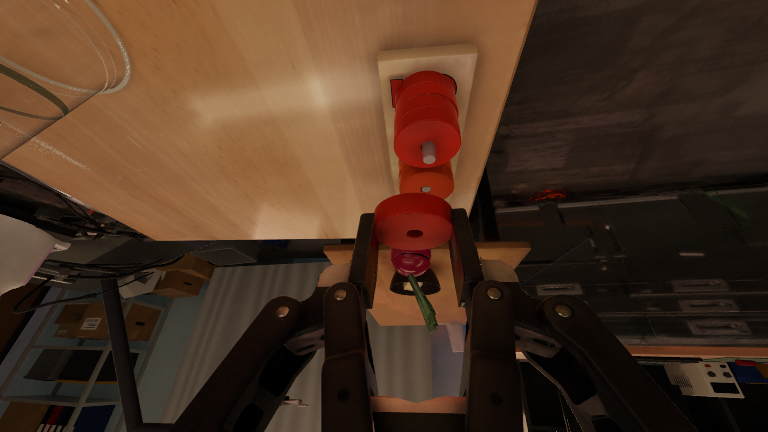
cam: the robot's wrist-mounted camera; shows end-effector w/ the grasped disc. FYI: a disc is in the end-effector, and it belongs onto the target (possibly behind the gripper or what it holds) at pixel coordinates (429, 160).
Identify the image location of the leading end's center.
(412, 214)

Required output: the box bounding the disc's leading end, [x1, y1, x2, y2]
[373, 191, 452, 232]

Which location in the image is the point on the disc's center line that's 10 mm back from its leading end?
(413, 233)

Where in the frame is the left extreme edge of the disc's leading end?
(374, 216)

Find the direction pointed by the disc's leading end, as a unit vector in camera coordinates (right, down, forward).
[0.03, -0.86, 0.51]

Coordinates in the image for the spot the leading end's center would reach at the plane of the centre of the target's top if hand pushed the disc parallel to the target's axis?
(411, 160)

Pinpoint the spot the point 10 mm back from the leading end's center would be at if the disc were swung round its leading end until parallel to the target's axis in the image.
(413, 233)

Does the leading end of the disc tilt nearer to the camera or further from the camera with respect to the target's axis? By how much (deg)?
further, 1°
